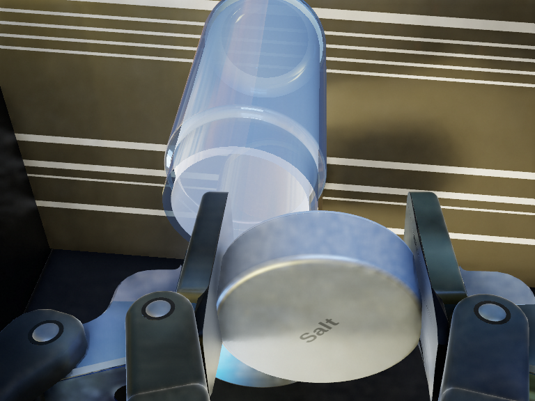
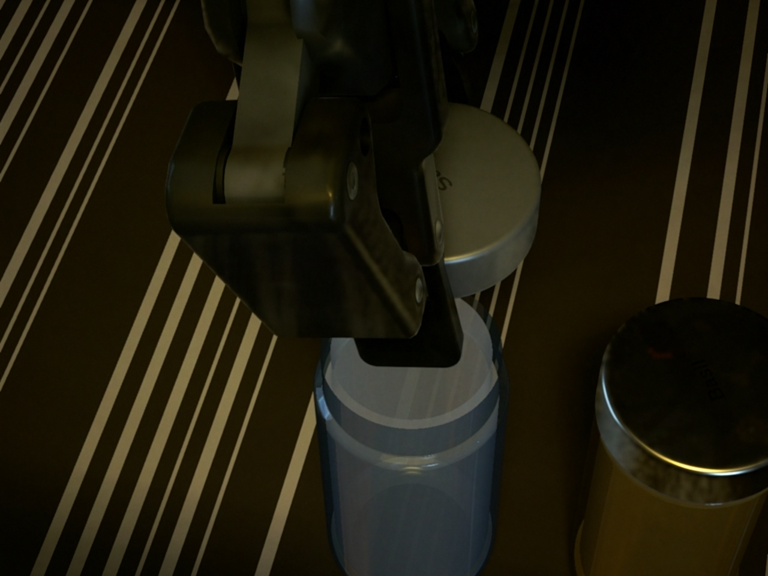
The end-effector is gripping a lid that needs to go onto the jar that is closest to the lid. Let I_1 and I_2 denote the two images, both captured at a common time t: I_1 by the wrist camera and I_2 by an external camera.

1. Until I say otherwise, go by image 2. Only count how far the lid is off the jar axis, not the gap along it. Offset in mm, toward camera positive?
-19.3 mm

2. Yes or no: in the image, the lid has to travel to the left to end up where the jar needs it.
Yes

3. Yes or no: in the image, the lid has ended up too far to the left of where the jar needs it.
No

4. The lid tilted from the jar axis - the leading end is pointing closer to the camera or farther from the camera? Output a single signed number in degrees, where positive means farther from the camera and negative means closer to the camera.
-0.9

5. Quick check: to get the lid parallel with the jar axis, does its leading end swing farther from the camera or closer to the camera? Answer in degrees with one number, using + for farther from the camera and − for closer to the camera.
0.9
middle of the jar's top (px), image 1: (244, 178)
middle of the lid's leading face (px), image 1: (317, 280)
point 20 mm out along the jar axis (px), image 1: (235, 232)
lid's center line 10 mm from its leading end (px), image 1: (317, 317)
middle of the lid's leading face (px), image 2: (431, 217)
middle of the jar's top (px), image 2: (411, 379)
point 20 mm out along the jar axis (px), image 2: (410, 327)
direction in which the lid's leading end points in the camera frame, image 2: [0.01, 0.60, 0.80]
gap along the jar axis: 3.28 cm
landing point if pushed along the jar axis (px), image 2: (429, 307)
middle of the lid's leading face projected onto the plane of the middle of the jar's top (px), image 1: (318, 183)
